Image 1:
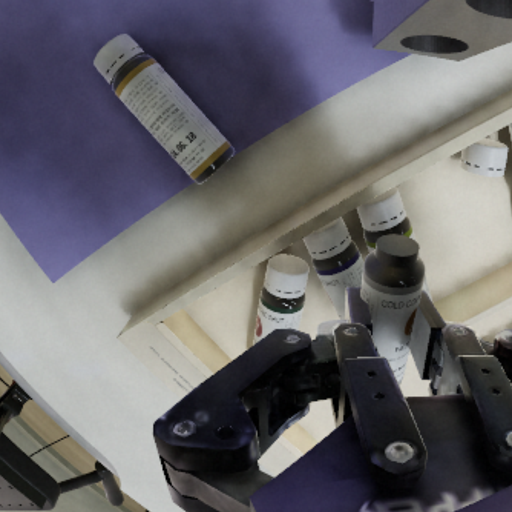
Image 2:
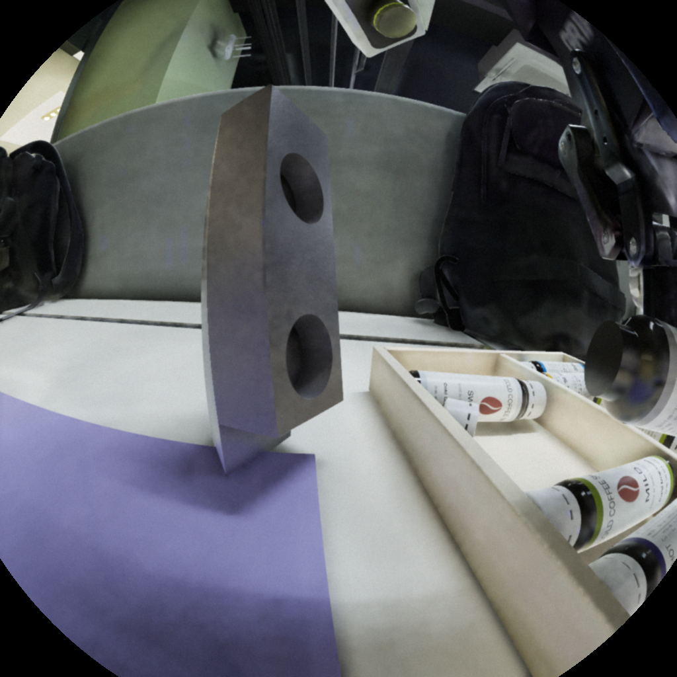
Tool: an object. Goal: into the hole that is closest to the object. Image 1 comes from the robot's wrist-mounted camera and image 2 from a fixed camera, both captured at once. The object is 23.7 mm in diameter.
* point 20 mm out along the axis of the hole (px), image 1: (432, 98)
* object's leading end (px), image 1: (397, 244)
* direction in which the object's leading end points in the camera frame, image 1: [0.03, -0.85, -0.53]
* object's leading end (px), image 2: (602, 358)
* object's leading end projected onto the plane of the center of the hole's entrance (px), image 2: (294, 364)
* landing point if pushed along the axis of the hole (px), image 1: (410, 41)
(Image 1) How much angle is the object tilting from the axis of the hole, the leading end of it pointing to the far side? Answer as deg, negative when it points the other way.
-16
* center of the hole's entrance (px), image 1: (434, 44)
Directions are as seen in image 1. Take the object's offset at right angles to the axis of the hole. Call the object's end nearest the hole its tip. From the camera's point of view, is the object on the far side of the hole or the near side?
The near side
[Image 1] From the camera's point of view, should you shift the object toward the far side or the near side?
The far side
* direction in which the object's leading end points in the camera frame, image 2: [-0.89, -0.24, 0.38]
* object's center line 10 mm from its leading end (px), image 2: (633, 368)
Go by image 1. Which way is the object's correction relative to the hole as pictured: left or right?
Right
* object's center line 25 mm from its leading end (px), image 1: (390, 299)
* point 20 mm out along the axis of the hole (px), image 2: (378, 355)
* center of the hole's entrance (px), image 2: (312, 356)
